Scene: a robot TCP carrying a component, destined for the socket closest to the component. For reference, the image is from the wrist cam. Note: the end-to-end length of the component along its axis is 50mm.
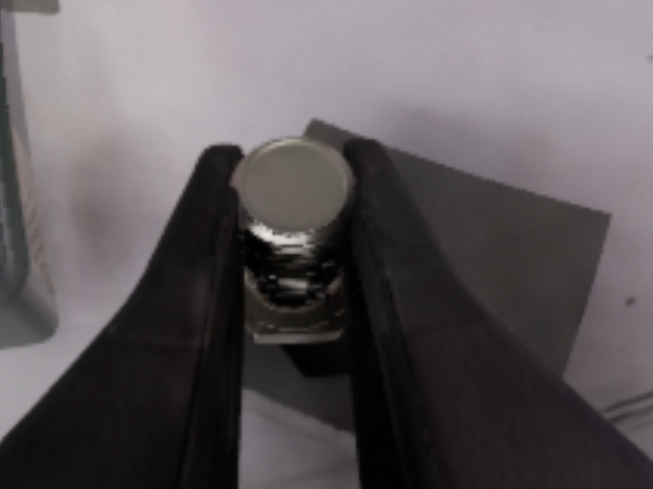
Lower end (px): (293, 283)
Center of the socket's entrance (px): (342, 310)
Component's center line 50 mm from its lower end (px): (293, 185)
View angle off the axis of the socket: 16°
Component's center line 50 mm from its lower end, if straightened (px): (286, 162)
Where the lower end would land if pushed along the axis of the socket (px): (294, 298)
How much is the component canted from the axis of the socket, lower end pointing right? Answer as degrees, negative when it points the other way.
-1
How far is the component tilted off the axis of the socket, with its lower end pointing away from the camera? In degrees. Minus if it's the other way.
4
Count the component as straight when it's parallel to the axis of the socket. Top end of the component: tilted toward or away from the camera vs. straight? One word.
toward
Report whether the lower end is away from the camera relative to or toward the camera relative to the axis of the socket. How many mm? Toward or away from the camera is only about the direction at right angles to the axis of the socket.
Away, 2.2 mm
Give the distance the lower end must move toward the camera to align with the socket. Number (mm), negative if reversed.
2.2
